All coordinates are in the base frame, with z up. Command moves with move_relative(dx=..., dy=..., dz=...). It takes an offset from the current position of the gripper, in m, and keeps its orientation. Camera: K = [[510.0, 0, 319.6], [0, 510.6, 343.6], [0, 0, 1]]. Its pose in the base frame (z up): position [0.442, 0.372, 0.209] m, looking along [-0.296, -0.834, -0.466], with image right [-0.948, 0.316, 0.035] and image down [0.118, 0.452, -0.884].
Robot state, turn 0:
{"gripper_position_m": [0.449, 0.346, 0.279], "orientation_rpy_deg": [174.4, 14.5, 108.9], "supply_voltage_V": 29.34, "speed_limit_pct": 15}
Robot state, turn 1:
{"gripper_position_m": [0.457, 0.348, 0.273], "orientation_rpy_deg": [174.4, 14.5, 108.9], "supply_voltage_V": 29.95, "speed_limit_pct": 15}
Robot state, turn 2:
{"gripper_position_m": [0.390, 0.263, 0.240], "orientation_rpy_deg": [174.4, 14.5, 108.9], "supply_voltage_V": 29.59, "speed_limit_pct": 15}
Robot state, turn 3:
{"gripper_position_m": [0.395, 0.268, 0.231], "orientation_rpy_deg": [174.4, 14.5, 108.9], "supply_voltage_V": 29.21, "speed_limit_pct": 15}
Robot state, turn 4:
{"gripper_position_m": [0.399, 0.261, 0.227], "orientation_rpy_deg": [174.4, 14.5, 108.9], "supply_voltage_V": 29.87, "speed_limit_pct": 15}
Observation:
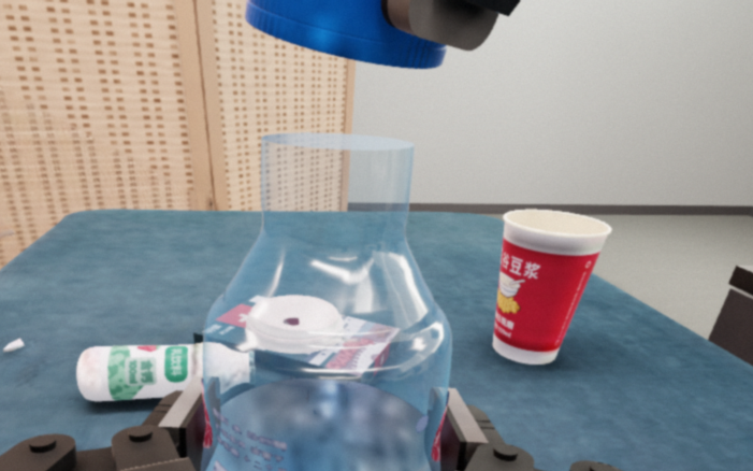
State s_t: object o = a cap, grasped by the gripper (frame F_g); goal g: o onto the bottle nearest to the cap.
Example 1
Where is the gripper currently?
[0.399, 0.261, 0.227]
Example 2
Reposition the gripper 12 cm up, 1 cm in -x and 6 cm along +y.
move_relative(dx=-0.010, dy=0.060, dz=0.120)
